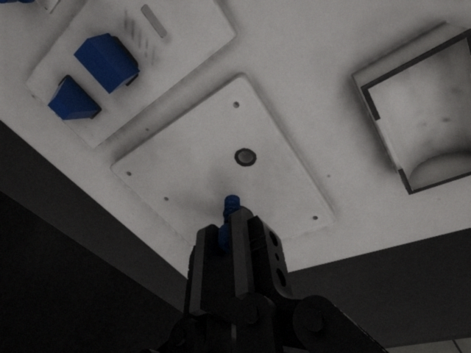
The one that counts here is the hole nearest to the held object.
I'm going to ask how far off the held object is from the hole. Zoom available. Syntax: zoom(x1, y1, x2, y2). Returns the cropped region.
zoom(190, 130, 300, 240)
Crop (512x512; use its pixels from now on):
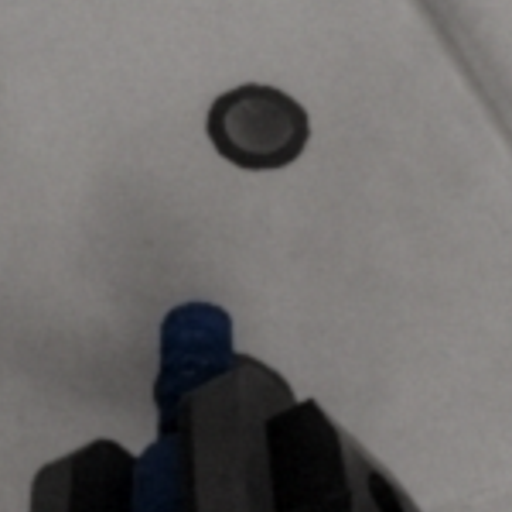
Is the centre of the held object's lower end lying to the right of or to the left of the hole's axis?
Left
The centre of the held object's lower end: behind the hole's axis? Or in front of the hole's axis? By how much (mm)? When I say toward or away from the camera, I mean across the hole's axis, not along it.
Behind, 7.8 mm
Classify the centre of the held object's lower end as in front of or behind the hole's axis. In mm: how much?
Behind, 7.8 mm
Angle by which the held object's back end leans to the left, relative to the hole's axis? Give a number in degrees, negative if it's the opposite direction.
-11
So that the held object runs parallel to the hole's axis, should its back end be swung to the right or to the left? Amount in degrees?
Left, 11 deg
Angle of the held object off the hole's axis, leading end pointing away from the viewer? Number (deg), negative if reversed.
-1
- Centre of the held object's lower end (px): (196, 324)
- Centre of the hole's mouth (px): (257, 128)
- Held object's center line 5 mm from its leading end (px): (196, 357)
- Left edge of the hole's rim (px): (223, 119)
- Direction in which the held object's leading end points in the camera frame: [-0.01, -0.64, 0.77]
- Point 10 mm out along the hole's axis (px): (245, 173)
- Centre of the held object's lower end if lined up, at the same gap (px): (219, 274)
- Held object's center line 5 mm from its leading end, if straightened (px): (188, 355)
